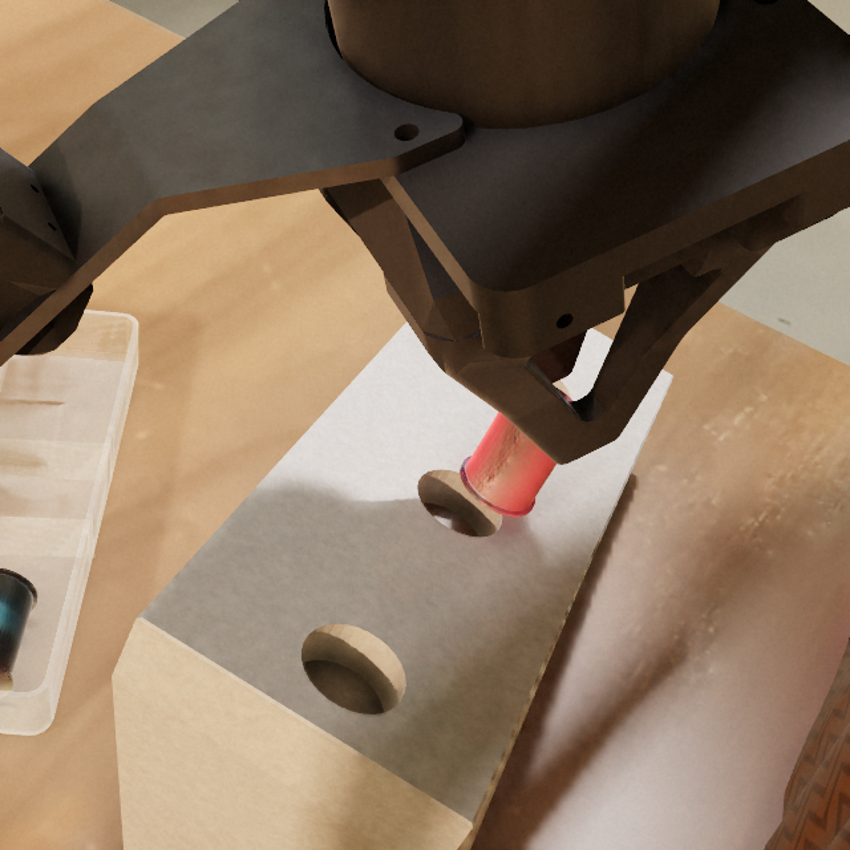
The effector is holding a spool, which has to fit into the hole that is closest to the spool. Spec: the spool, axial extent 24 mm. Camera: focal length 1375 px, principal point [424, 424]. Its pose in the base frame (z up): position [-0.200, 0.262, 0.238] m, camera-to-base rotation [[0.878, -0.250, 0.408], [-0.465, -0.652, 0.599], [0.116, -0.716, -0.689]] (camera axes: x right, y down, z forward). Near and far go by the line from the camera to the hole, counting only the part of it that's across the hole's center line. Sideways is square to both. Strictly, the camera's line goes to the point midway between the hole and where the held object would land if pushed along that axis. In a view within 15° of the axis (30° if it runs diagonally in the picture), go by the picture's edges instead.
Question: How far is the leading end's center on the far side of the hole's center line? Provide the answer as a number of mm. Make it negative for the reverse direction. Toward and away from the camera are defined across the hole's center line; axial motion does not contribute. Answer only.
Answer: 5.7

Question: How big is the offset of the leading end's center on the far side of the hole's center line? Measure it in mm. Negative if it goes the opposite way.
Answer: 5.7

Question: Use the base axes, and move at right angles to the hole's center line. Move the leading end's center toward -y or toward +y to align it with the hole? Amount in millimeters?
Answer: 0.1 mm +y

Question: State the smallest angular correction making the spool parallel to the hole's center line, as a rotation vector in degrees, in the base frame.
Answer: [-1, -1, 0]

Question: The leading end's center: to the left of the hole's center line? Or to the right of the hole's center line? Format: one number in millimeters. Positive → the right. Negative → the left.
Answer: 5.0

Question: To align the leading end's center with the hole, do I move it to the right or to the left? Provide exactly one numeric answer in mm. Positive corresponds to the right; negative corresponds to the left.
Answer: -5.0

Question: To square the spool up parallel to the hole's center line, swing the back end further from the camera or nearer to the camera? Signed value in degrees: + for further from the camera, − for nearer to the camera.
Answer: 0

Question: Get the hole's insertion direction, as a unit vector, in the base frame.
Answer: [-0.31, 0.03, -0.95]

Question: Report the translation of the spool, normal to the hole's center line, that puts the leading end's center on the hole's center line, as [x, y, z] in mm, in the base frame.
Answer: [-7.2, 0.1, 2.3]

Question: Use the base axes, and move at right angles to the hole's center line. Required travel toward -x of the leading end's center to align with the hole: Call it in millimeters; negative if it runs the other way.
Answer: 7.2
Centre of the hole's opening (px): [460, 502]
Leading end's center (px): [496, 488]
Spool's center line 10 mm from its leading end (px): [517, 454]
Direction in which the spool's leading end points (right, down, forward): [-0.41, 0.73, 0.55]
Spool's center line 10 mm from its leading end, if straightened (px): [516, 454]
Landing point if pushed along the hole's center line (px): [488, 501]
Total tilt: 1 deg
